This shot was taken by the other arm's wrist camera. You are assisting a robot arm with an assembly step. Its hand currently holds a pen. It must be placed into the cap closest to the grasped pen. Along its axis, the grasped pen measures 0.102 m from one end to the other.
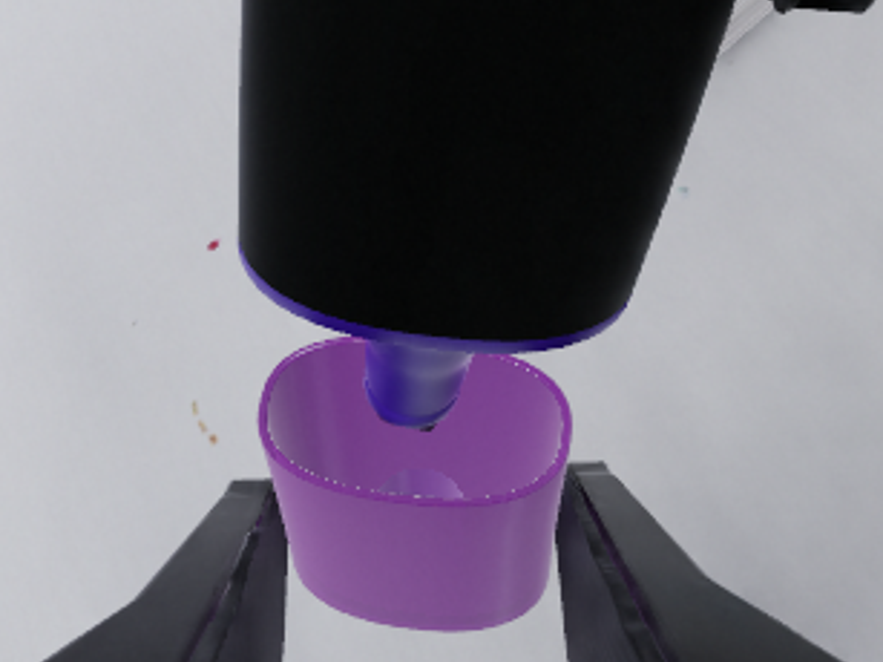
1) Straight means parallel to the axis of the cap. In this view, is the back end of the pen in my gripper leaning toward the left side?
No
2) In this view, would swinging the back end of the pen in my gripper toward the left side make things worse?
No
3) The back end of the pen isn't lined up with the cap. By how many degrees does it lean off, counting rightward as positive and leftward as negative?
+7°
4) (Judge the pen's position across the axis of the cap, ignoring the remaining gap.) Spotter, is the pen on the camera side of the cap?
Yes
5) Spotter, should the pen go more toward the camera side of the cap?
No
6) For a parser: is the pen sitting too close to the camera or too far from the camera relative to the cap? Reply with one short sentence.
It is too close to the camera.
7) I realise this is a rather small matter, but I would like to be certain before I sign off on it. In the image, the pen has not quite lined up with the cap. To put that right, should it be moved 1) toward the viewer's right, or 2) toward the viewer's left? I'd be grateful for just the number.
1
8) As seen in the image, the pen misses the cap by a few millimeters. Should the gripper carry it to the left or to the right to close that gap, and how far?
To the right, 0.7 mm
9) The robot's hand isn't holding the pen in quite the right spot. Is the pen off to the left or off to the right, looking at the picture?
It's off to the left.
